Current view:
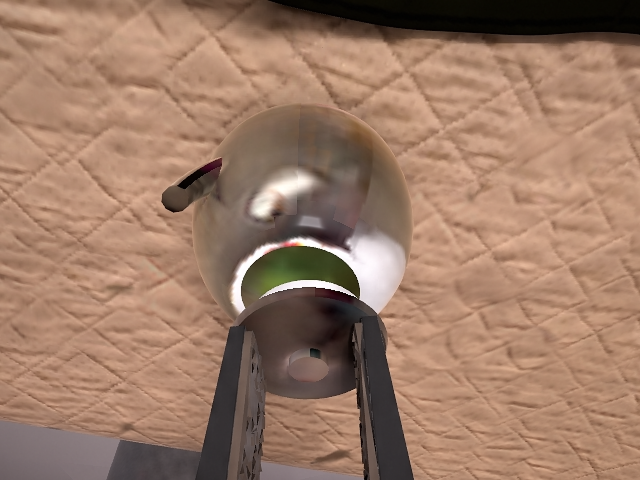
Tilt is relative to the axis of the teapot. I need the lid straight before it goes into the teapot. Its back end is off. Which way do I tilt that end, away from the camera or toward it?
Toward the camera.

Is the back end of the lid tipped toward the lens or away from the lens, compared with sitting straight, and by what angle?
Away from the lens, 3.3°

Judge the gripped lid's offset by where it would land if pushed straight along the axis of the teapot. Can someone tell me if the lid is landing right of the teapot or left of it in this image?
It's landing right of it.

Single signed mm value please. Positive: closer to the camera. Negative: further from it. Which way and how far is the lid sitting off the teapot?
3

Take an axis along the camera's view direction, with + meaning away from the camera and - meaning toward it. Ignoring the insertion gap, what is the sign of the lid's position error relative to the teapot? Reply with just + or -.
-

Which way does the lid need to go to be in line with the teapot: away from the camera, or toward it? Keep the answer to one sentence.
It needs to go away from the camera.
